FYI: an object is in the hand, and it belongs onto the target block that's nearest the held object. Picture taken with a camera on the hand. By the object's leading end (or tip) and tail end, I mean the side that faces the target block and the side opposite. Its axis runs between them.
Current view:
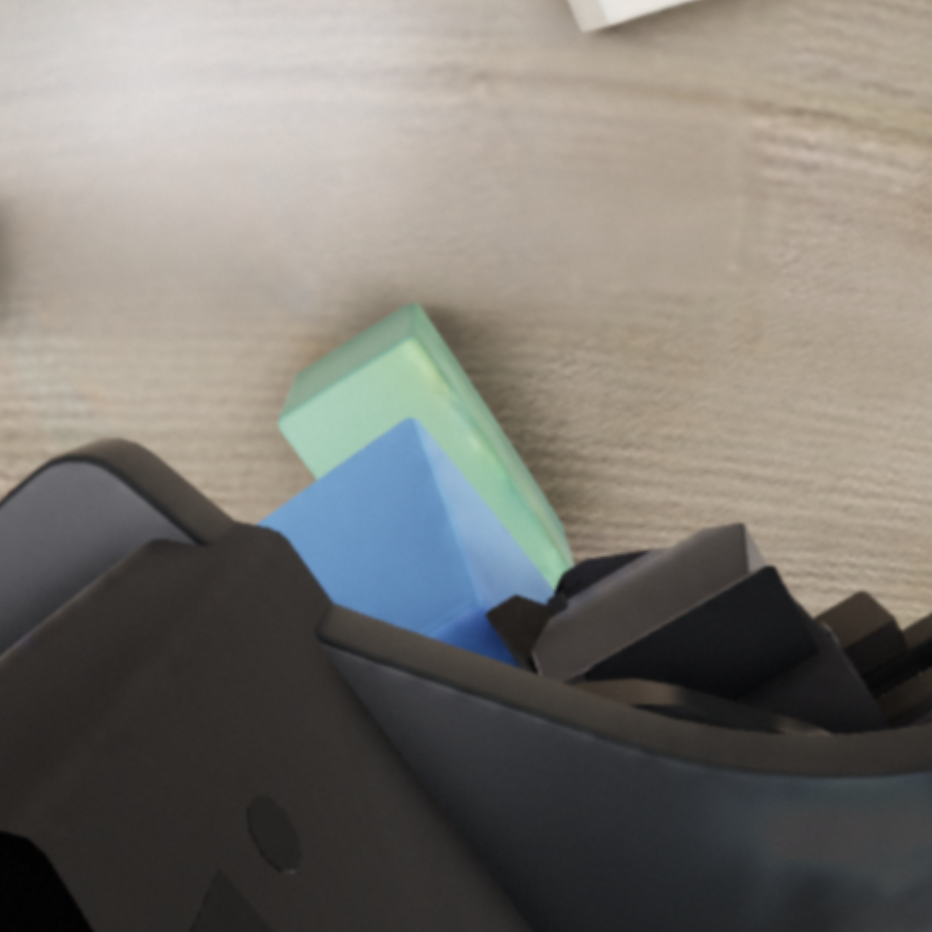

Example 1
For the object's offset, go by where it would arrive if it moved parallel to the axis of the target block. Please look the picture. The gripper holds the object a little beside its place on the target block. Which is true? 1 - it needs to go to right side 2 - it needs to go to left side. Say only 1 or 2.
2

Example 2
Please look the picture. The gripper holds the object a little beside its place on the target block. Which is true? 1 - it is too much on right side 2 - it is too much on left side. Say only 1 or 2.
1

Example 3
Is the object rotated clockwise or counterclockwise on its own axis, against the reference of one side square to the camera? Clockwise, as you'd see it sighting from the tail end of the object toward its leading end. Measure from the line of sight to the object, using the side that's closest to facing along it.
Counterclockwise

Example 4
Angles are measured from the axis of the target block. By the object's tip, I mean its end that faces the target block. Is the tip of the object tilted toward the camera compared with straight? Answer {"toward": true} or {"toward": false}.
{"toward": true}

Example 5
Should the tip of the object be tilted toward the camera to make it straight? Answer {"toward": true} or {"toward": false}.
{"toward": false}

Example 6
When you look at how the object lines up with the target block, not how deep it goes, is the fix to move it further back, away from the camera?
Yes

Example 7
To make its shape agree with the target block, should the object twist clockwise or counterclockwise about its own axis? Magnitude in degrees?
Clockwise, 1°

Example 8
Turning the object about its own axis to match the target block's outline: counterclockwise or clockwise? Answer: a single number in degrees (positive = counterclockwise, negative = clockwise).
-1

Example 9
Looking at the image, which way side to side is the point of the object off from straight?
Left

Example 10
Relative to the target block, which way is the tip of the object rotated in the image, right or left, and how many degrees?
Left, 9 degrees

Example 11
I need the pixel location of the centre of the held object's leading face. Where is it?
[461, 666]

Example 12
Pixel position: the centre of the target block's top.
[435, 510]

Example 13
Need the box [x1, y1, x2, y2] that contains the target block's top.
[271, 331, 584, 665]

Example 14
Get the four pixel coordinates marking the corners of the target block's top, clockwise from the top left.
[271, 423], [417, 331], [584, 593], [450, 665]

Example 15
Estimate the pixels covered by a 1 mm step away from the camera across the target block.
5.2

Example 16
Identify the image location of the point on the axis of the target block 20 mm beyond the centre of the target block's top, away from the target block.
[437, 560]

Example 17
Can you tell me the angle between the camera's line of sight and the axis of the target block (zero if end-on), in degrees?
24°

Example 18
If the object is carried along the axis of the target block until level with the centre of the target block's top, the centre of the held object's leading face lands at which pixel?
[444, 439]
